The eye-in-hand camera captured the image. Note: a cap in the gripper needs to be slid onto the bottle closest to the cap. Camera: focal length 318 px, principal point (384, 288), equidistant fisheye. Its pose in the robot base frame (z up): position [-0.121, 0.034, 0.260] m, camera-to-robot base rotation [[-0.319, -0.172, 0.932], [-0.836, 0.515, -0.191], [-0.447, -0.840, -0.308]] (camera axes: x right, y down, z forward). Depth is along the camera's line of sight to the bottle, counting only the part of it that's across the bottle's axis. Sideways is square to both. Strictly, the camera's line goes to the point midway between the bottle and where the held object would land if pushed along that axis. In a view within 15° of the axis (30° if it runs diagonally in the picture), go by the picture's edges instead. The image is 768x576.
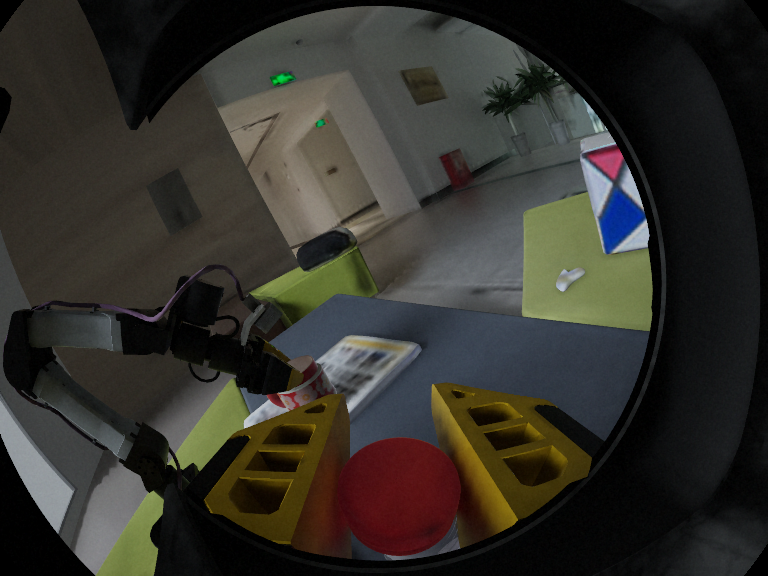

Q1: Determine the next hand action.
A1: Tilt the cap's tail end 15° to the left and 18° further from the camera, pivoting on its leading end. Then slide it straight on.

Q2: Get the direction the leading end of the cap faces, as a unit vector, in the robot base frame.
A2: [0.24, 0.31, -0.92]

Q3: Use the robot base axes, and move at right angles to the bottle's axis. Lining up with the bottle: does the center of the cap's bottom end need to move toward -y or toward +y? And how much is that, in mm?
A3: 0.1 mm -y

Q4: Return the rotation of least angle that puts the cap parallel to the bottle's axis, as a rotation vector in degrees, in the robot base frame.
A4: [-18, 14, 0]

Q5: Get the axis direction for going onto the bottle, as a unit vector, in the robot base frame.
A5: [0.00, 0.00, -1.00]

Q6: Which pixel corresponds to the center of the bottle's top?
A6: (410, 516)

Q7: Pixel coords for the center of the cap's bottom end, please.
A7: (400, 507)

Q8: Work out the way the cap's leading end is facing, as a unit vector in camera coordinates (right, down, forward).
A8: [0.07, 0.89, 0.44]

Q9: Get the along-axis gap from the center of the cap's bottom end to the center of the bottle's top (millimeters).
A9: 7.1

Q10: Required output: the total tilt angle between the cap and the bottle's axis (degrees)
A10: 23
